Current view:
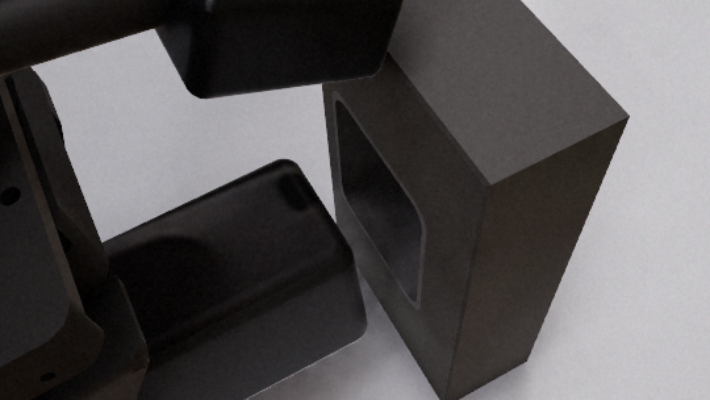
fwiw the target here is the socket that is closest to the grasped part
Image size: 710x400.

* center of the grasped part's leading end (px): (333, 244)
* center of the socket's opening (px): (377, 205)
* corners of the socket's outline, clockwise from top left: (334, 90), (422, 218), (415, 308), (343, 195)
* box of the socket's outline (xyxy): [334, 90, 422, 308]
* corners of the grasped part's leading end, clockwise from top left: (291, 151), (356, 251), (372, 331), (315, 239)
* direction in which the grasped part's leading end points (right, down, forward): [0.88, -0.44, 0.19]
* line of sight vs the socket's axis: 76°
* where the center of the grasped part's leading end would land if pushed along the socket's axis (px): (375, 223)

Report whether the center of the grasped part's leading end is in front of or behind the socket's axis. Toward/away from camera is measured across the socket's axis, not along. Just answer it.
behind

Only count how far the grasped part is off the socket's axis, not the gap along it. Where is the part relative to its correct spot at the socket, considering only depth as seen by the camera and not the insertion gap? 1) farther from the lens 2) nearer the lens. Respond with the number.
1

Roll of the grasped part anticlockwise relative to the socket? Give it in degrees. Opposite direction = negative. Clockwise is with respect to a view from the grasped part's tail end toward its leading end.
+5

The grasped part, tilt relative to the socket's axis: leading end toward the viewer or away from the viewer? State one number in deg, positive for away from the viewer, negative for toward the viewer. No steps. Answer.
-2

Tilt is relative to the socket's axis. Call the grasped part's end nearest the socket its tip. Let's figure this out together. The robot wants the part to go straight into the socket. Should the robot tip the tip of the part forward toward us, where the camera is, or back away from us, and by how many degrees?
Back away from us, 2 degrees.

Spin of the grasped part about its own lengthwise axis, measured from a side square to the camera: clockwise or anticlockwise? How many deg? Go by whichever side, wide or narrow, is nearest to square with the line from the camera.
32° anticlockwise
